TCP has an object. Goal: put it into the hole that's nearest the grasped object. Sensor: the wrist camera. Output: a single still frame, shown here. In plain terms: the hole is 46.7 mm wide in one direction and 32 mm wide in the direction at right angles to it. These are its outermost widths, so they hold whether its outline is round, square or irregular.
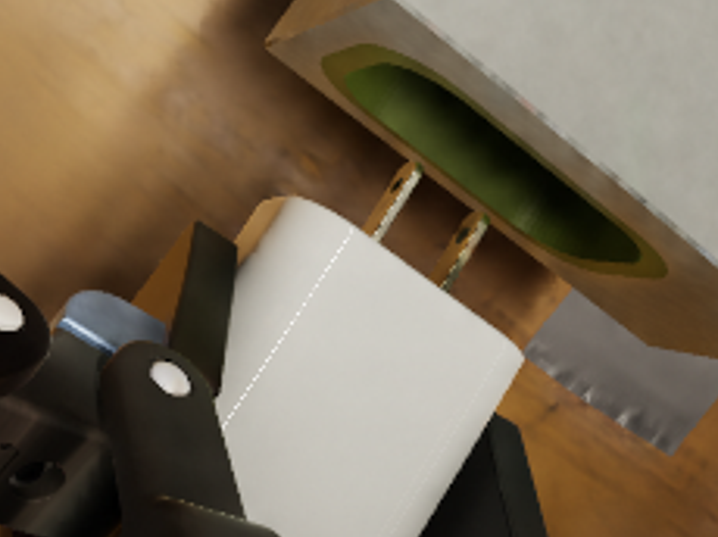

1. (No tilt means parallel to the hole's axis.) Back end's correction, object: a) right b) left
b

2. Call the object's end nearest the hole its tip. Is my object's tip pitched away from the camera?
Yes.

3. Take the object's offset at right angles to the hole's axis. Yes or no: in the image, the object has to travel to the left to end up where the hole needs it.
No

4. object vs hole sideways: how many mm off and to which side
3.5 mm, left

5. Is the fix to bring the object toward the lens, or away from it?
Toward the lens, 8.7 mm.
